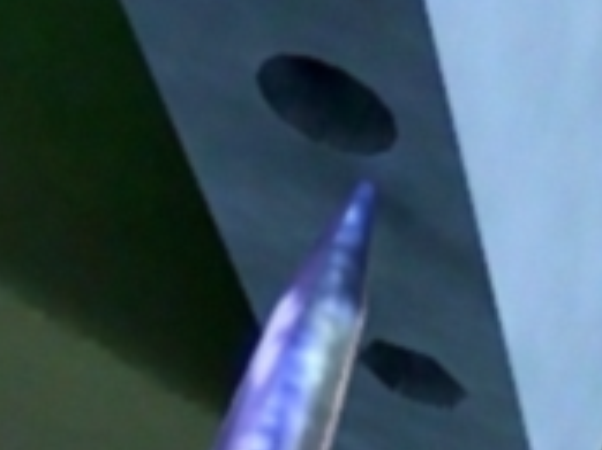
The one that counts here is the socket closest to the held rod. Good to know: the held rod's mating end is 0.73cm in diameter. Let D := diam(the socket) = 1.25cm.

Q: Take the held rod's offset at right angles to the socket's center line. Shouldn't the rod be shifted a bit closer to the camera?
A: Yes
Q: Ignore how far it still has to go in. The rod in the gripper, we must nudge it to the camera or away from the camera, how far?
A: To the camera, 8.2 mm.
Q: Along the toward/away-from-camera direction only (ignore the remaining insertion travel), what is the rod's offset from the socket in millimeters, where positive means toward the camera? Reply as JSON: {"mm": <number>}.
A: {"mm": -8.2}
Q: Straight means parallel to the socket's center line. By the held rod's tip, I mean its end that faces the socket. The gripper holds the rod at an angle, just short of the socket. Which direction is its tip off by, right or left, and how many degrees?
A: Left, 7.1 degrees
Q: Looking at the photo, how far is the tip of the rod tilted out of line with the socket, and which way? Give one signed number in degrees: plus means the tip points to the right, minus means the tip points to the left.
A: -7.1°
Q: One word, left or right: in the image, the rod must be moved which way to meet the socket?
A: left
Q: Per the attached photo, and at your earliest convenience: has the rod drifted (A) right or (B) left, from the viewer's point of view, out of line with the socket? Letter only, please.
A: A
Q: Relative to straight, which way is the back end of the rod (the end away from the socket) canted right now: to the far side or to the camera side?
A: Camera side
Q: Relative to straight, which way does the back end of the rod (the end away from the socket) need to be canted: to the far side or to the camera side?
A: Far side
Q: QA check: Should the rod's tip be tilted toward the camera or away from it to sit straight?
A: The tip should be tilted 7.4° toward the camera.
